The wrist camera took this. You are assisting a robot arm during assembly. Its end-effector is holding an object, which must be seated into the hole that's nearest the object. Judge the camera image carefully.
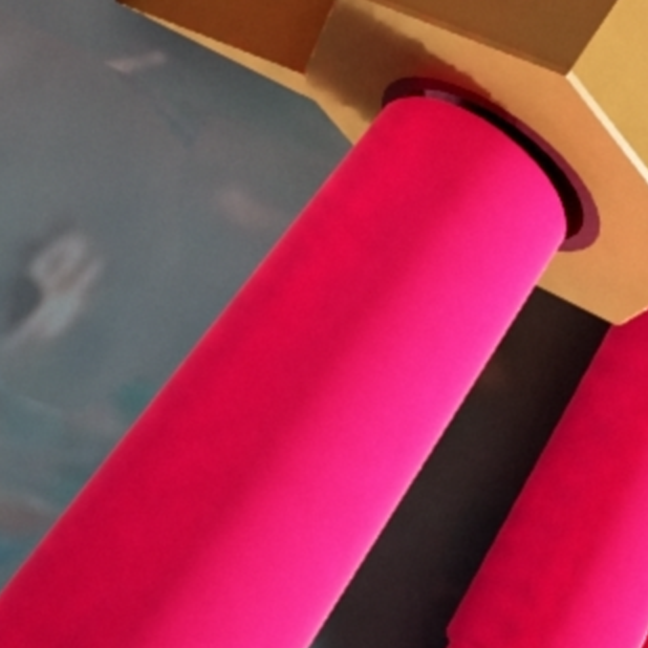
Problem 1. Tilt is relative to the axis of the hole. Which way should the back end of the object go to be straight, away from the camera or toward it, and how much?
Away from the camera, 4 degrees.
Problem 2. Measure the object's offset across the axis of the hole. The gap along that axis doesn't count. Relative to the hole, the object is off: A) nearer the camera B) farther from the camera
A
